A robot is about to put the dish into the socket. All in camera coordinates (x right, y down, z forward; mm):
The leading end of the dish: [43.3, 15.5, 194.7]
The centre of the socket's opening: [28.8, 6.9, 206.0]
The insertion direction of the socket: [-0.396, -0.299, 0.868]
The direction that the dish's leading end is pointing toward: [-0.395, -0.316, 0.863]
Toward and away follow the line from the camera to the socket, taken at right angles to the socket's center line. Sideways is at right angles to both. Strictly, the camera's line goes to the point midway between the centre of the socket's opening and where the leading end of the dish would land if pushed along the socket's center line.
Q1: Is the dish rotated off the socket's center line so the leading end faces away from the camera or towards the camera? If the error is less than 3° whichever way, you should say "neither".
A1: neither
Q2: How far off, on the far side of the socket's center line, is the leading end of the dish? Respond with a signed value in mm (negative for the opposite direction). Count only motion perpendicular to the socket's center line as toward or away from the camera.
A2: 9.1
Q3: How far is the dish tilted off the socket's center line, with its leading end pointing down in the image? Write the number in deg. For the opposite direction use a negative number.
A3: -1
